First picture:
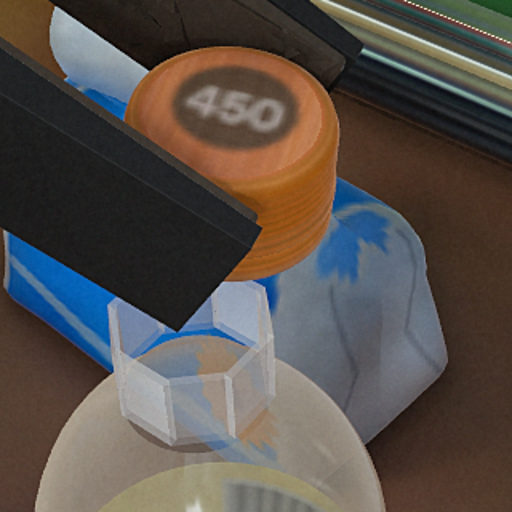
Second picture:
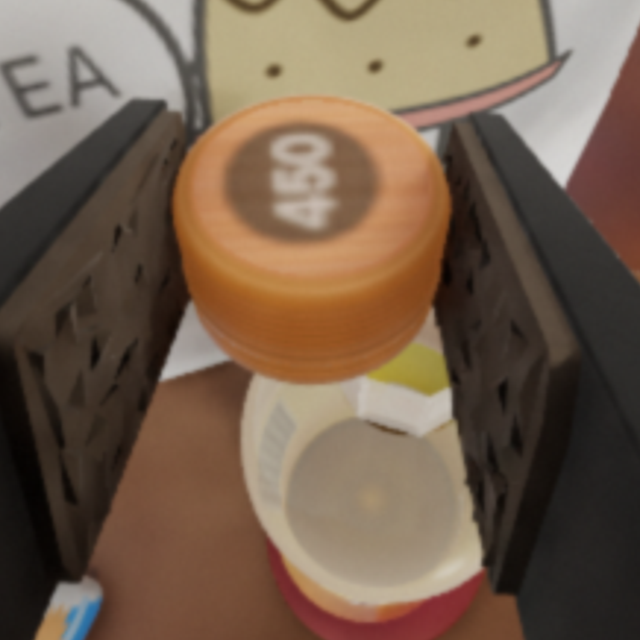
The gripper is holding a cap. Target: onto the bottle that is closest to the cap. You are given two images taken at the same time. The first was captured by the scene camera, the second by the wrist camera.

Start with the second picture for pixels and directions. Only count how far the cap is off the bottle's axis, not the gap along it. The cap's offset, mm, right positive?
-15 mm
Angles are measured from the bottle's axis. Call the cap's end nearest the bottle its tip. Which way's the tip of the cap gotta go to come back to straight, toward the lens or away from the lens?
Away
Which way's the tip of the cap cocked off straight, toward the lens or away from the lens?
Toward
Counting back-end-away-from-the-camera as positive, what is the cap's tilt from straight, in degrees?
6 degrees
